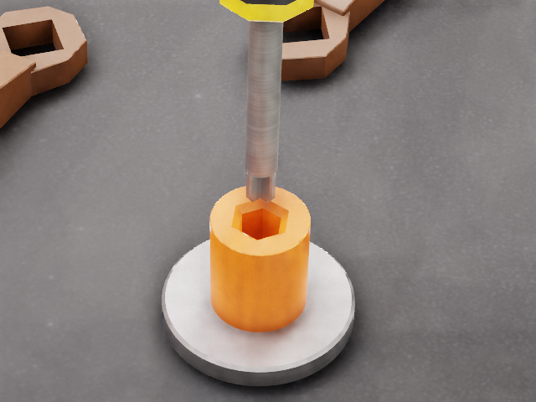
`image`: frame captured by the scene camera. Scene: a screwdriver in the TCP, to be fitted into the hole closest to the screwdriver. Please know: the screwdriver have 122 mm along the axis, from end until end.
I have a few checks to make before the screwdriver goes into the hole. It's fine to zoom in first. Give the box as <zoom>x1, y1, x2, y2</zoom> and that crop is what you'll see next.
<zoom>190, 120, 340, 270</zoom>
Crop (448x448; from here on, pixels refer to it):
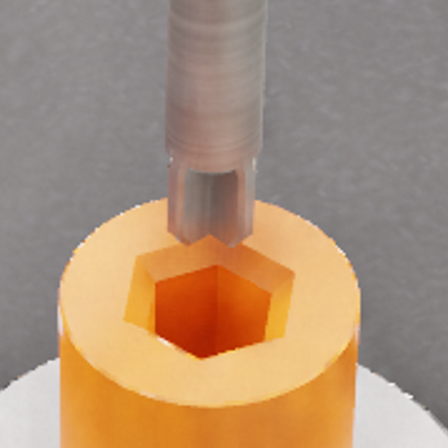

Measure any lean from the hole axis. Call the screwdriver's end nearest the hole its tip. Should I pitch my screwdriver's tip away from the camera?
Yes.

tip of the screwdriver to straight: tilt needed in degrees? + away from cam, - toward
+6°

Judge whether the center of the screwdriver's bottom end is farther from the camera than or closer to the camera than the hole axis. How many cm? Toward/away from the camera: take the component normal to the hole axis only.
Farther, 0.70 cm

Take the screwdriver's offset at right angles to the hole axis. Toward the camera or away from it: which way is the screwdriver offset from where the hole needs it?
Away
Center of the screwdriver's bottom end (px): (210, 228)
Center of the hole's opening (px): (209, 296)
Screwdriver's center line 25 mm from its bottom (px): (217, 10)
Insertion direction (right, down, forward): [-0.02, 0.72, 0.70]
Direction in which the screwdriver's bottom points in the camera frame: [-0.03, 0.79, 0.61]
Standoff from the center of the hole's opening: 0.20 cm
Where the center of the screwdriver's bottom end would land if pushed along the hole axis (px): (209, 243)
